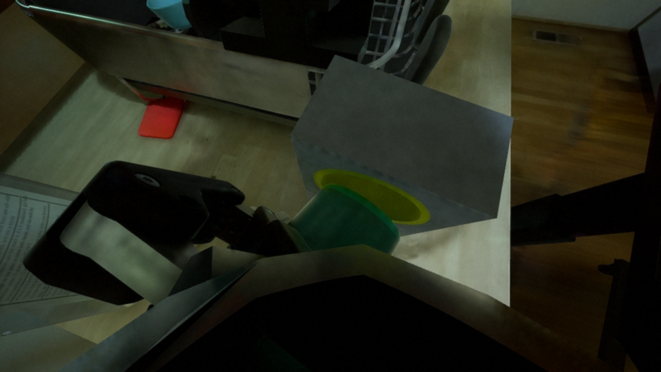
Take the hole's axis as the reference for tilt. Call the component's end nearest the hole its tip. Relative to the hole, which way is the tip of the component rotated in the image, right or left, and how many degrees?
Right, 14 degrees
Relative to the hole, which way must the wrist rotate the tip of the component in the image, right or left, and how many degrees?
Left, 14 degrees
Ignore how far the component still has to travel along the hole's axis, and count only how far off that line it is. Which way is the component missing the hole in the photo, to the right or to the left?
It's missing it to the left.
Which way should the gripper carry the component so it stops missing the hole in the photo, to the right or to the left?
It should carry it to the right.
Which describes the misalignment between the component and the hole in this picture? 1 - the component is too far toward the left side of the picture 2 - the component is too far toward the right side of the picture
1
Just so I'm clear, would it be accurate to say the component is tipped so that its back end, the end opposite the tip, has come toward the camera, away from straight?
Yes
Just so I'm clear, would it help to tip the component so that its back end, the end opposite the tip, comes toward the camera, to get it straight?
No
